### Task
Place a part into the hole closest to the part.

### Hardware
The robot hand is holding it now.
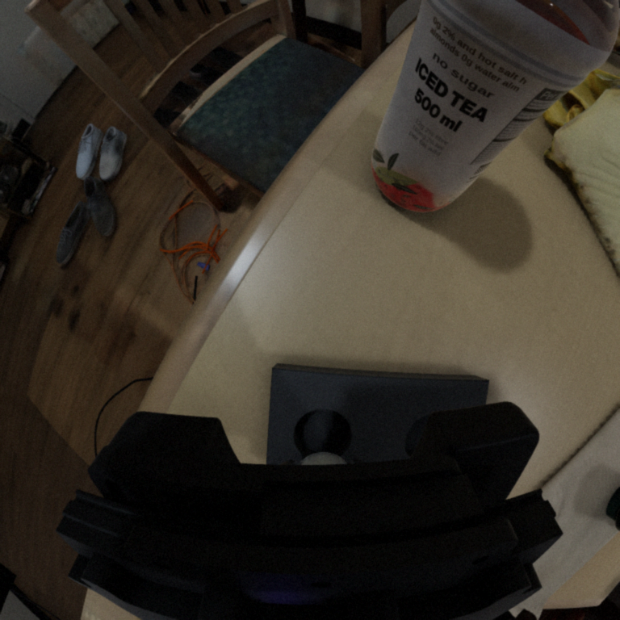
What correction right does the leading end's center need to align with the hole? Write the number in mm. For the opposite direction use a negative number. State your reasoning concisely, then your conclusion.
Leading end at (323, 478), hole at (322, 436)
Gap along the axis ≈ 10.8 mm
Pushed straight in, it lands at (322, 469)
Its miss has a component of 0.0 px right
Scale that way ≈ 1.73 px/mm
Offset = 0.0 / 1.73 = 0.0 mm
Answer: 0.0

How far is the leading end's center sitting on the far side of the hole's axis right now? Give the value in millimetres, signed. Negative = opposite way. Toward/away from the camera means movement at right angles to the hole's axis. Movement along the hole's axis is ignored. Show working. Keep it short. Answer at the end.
Leading end at (323, 478), hole at (322, 436)
Gap along the axis ≈ 10.8 mm
Pushed straight in, it lands at (322, 469)
Its miss has a component of 33.5 px away from the camera
Scale that way ≈ 1.52 px/mm
Offset = 33.5 / 1.52 = 22.0 mm
Answer: 22.0

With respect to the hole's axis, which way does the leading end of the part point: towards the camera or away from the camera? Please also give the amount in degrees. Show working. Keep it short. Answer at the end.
Leading end at (323, 478)
10 mm back along its center line: (323, 484)
If it were straight, that would be at (323, 487)
The difference has a component of 2.8 px towards the camera
At about 1.55 px/mm, that's 2.8 / 1.55 = 1.8 mm
Its rear end leans asin(1.8 / 10) = 10° that way, so its leading end points away from the camera
Answer: Away, 10 degrees

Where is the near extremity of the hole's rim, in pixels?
(322, 408)

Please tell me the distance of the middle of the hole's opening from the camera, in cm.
17.8 cm

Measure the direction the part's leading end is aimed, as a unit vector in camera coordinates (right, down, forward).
[0.04, 0.23, 0.97]

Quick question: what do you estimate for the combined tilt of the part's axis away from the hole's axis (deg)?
11 degrees
